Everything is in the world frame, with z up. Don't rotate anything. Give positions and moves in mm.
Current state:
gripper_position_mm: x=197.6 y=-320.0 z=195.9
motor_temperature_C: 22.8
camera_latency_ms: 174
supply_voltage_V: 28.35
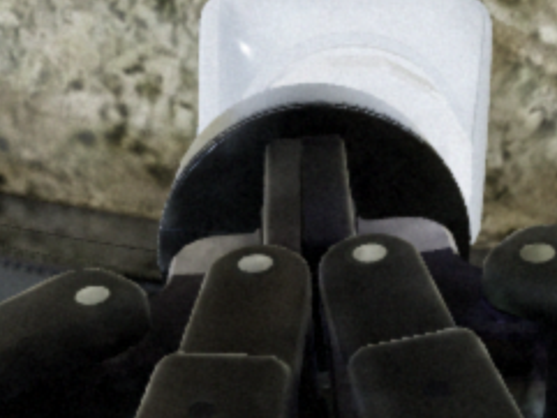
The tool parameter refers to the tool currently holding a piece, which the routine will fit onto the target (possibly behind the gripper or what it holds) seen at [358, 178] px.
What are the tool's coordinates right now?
x=197.6 y=-320.0 z=195.9
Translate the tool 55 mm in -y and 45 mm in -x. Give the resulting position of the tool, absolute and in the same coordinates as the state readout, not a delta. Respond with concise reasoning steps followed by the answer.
Now at x=197.6 y=-320.0 z=195.9
Move by x=-45.0 y=-55.0 z=0.0
x: 197.6 - 45.0 = 152.6
y: -320.0 - 55.0 = -375.0
z: 195.9 + 0.0 = 195.9
Answer: x=152.6 y=-375.0 z=195.9
